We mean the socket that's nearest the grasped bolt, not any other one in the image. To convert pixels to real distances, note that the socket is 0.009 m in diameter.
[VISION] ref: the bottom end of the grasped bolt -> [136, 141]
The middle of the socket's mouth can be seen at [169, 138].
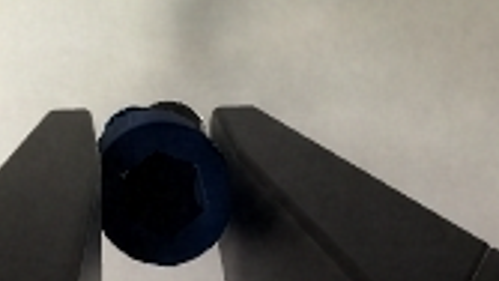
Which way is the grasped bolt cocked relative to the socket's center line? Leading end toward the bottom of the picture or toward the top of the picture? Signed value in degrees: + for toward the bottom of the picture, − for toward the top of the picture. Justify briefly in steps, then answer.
Leading end at [136, 141]
20 mm back along its center line: [153, 175]
If it were straight, that would be at [133, 188]
The difference has a component of 13.4 px toward the top of the picture
At about 10.53 px/mm, that's 13.4 / 10.53 = 1.3 mm
Its tail end leans asin(1.3 / 20) = 4° that way, so its leading end points toward the bottom of the picture
Answer: 4

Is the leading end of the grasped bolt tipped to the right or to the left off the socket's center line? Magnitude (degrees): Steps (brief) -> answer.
Leading end at [136, 141]
20 mm back along its center line: [153, 175]
If it were straight, that would be at [133, 188]
The difference has a component of 20.6 px to the right
At about 10.52 px/mm, that's 20.6 / 10.52 = 2.0 mm
Its tail end leans asin(2.0 / 20) = 6° that way, so its leading end points to the left
Answer: Left, 6°

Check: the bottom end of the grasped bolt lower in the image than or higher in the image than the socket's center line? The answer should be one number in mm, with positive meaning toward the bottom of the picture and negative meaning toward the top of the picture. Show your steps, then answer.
Leading end at [136, 141], socket at [169, 138]
Gap along the axis ≈ 11.3 mm
Pushed straight in, it lands at [138, 121]
Its miss has a component of 15.8 px toward the top of the picture
Scale that way ≈ 8.16 px/mm
Offset = 15.8 / 8.16 = 1.9 mm
Answer: -1.9

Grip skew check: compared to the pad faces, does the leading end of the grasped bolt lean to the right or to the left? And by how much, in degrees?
Right, 1°

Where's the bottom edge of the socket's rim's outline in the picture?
[170, 175]

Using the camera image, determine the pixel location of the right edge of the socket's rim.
[207, 139]

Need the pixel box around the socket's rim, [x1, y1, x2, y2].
[132, 101, 206, 174]

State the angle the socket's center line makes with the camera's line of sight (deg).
12°
